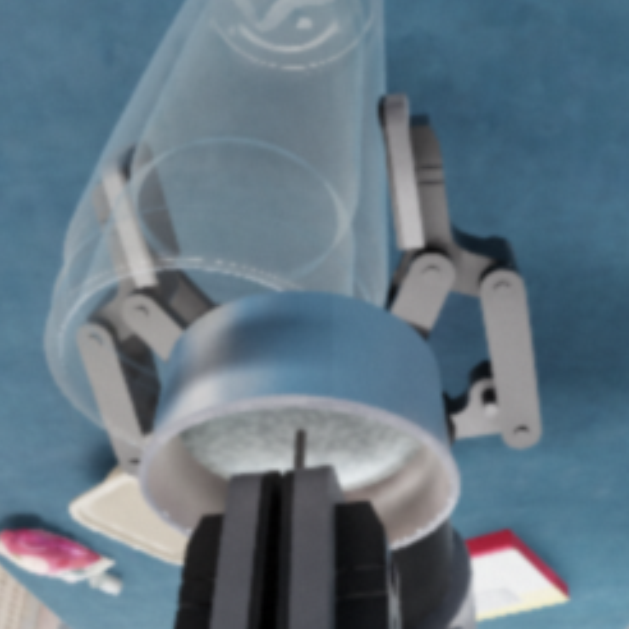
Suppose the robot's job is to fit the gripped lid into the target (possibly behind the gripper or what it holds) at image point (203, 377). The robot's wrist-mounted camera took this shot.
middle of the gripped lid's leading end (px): (302, 387)
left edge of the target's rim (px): (62, 361)
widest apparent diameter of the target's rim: 290 px
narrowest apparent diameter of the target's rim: 179 px
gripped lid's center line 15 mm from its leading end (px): (299, 460)
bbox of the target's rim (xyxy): [61, 273, 350, 454]
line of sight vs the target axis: 53°
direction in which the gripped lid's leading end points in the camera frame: [-0.01, -0.86, 0.52]
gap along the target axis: 4.9 mm
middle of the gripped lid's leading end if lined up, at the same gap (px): (200, 398)
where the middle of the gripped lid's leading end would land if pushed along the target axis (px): (304, 365)
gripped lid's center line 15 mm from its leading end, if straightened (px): (296, 461)
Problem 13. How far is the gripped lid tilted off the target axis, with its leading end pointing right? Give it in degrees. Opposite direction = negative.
-2
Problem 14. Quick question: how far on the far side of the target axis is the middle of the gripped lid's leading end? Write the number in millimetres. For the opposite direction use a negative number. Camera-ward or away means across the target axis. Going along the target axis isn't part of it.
-7.1
